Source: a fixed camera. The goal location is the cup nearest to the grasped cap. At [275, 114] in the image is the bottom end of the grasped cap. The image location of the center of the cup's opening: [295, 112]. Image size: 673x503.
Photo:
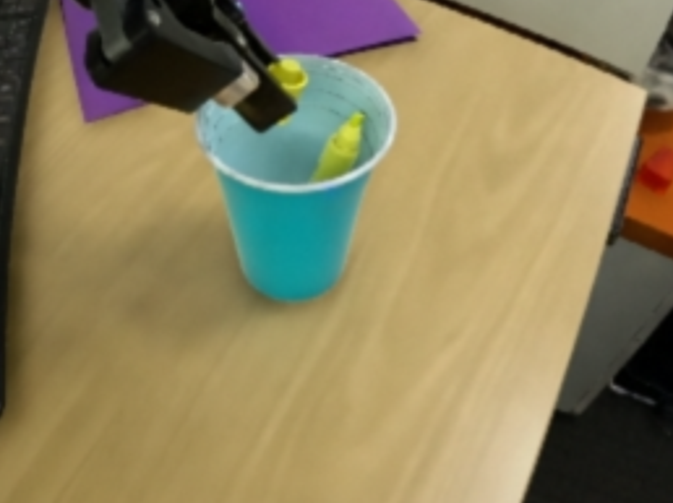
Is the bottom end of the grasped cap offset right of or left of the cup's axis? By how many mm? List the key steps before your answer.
Bottom at [275, 114], cup at [295, 112]
Gap along the axis ≈ 7.4 mm
Pushed straight in, it lands at [275, 126]
Its miss has a component of 19.9 px left
Scale that way ≈ 2.11 px/mm
Offset = 19.9 / 2.11 = 9.4 mm
So: left, 9.4 mm

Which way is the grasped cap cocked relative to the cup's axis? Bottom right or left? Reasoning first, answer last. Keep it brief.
Bottom at [275, 114]
20 mm back along its center line: [286, 78]
If it were straight, that would be at [275, 79]
The difference has a component of 10.0 px right
At about 2.27 px/mm, that's 10.0 / 2.27 = 4.4 mm
Its rear end leans asin(4.4 / 20) = 13° that way, so its bottom points left
So: left

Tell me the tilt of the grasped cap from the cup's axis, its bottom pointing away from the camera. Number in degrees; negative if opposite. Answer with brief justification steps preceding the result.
Bottom at [275, 114]
20 mm back along its center line: [286, 78]
If it were straight, that would be at [275, 79]
The difference has a component of 2.3 px away from the camera
At about 1.44 px/mm, that's 2.3 / 1.44 = 1.6 mm
Its rear end leans asin(1.6 / 20) = 5° that way, so its bottom points towards the camera
So: -5

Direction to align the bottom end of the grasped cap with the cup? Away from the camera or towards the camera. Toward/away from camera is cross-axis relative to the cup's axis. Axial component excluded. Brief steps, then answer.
Bottom at [275, 114], cup at [295, 112]
Gap along the axis ≈ 7.4 mm
Pushed straight in, it lands at [275, 126]
Its miss has a component of 13.1 px towards the camera
Scale that way ≈ 1.44 px/mm
Offset = 13.1 / 1.44 = 9.1 mm
So: away
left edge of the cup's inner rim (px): [200, 113]
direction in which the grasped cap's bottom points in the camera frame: [-0.42, 0.66, 0.62]
